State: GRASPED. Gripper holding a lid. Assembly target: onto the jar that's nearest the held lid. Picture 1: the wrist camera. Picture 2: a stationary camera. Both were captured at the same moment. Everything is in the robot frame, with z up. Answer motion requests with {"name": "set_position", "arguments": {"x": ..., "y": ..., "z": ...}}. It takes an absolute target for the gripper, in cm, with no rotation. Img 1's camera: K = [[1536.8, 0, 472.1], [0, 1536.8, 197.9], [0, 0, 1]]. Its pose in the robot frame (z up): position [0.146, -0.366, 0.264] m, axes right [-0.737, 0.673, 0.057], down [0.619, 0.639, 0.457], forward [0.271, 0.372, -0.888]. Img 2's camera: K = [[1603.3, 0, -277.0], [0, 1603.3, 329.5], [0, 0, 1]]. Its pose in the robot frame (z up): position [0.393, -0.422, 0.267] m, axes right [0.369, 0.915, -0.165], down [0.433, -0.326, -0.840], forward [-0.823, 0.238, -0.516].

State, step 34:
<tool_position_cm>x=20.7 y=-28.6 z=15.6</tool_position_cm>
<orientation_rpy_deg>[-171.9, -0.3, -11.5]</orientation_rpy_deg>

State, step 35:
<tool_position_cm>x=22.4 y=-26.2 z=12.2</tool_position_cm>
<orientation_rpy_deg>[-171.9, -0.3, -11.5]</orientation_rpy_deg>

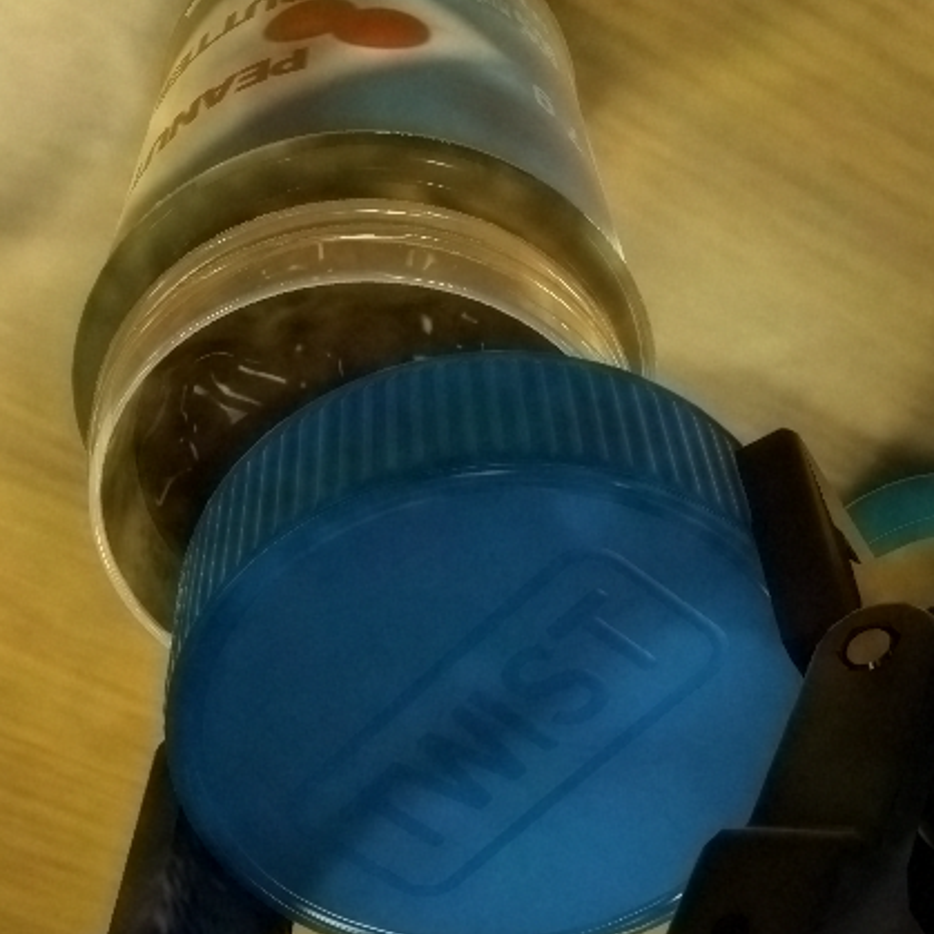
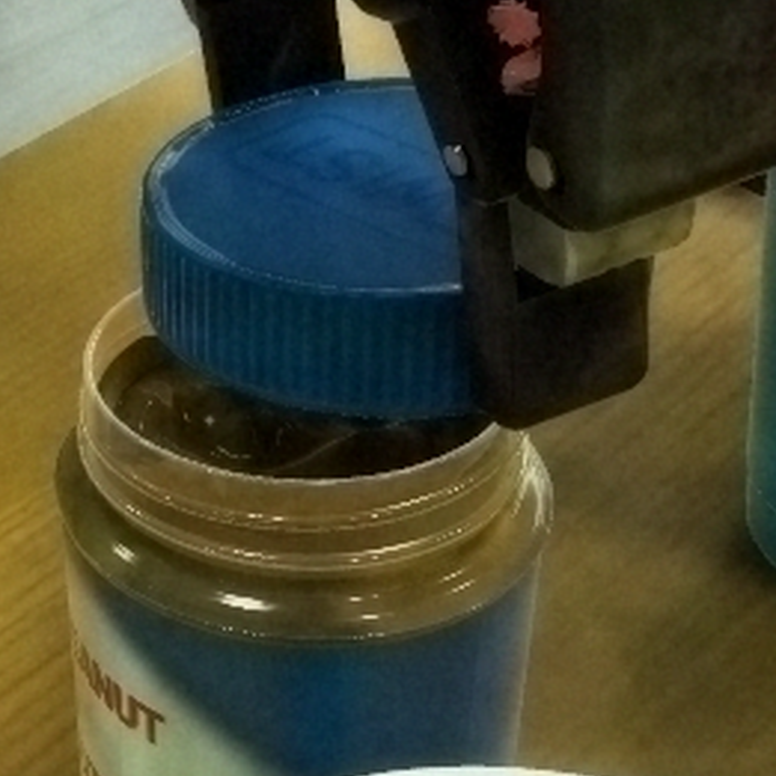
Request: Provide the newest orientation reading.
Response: [-171.9, -0.3, -11.5]
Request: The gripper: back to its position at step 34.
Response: {"name": "set_position", "arguments": {"x": 20.7, "y": -28.6, "z": 15.6}}
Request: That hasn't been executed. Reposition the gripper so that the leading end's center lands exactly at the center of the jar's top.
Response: {"name": "set_position", "arguments": {"x": 22.6, "y": -28.0, "z": 11.7}}
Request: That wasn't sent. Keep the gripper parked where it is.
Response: {"name": "set_position", "arguments": {"x": 22.4, "y": -26.2, "z": 12.2}}
